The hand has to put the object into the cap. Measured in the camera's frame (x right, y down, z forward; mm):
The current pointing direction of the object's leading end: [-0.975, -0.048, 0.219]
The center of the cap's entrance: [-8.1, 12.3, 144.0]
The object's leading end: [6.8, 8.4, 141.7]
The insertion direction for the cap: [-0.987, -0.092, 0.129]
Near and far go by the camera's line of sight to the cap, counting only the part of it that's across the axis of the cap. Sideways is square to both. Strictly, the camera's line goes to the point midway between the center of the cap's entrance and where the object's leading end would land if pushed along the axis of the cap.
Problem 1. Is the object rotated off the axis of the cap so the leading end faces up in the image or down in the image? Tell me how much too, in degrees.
Down, 2°
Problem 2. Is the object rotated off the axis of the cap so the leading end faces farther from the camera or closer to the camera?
Farther
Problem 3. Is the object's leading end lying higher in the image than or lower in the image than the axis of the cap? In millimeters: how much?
Higher, 5.2 mm
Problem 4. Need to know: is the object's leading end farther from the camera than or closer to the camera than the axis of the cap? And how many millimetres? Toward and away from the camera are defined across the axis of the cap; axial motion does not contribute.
Closer, 0.8 mm
